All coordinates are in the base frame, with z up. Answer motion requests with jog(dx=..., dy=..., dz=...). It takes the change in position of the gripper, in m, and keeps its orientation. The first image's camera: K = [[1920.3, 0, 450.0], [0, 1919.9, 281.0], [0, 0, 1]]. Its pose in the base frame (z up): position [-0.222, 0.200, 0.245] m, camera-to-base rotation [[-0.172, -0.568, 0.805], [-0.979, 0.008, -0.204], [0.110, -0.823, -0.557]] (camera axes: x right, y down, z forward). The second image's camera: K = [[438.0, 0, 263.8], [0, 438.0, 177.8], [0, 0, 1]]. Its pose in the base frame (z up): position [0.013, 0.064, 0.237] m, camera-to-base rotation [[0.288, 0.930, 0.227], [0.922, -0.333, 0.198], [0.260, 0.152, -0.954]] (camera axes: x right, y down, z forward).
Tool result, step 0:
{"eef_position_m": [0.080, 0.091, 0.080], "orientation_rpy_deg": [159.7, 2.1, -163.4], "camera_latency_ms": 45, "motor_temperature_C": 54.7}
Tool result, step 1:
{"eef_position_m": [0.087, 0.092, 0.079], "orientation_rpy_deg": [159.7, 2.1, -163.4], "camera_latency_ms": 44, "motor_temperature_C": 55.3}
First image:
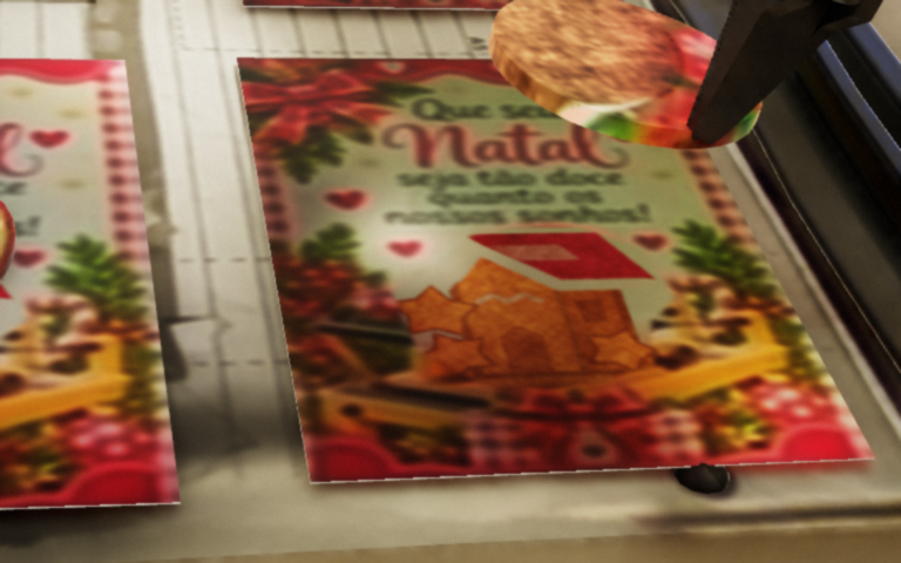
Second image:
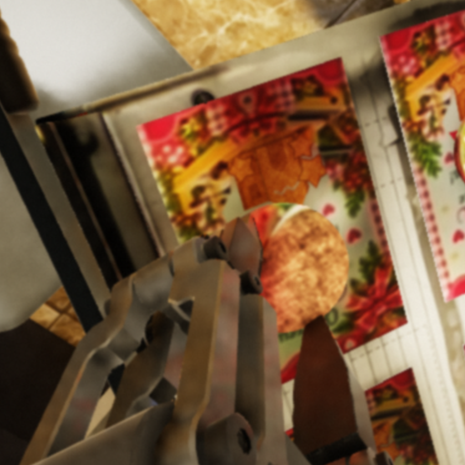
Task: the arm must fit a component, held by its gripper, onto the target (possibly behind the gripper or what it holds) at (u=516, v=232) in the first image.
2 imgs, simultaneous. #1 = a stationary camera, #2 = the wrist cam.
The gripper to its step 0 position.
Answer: jog(dx=-0.007, dy=-0.001, dz=0.001)

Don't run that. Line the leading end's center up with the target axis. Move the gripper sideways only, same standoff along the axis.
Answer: jog(dx=0.004, dy=0.015, dz=0.000)

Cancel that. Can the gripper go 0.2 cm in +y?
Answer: jog(dx=0.000, dy=0.002, dz=0.000)
